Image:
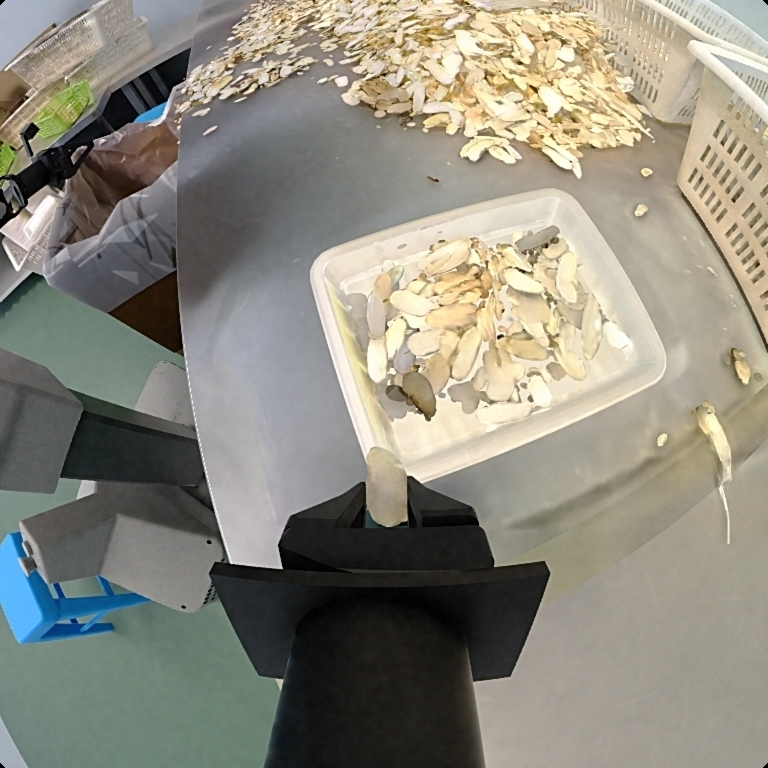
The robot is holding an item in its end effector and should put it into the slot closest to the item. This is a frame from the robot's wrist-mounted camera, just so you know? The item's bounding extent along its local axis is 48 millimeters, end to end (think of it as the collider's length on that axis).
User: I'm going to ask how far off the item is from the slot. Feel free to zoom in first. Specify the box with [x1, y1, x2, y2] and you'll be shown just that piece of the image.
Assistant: [340, 440, 470, 570]
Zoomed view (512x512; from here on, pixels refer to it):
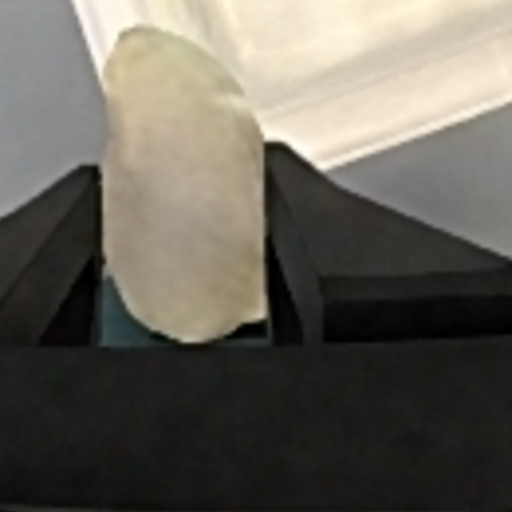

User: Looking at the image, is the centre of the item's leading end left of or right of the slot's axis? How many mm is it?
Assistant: left, 5 mm

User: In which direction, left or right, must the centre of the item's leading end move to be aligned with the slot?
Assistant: right

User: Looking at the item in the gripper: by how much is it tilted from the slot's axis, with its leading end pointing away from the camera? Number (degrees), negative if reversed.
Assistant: -9

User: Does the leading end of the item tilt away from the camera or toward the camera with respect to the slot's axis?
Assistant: toward

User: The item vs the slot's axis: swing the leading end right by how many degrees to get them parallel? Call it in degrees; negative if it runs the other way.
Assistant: +2

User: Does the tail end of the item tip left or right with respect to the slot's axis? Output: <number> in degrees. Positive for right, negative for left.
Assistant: +2

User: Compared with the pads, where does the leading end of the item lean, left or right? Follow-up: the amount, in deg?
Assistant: right, 7°

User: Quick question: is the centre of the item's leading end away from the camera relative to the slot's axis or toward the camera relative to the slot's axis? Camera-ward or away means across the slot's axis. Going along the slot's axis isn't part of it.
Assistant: toward

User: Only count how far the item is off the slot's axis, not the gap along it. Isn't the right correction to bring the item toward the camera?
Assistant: No
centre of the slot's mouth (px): [241, 330]
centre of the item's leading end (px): [205, 341]
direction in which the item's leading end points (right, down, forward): [0.14, 0.99, 0.08]

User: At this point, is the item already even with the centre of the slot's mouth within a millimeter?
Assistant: yes
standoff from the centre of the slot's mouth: 1 mm
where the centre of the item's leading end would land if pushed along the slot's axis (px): [206, 346]
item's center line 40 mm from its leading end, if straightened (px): [159, 98]
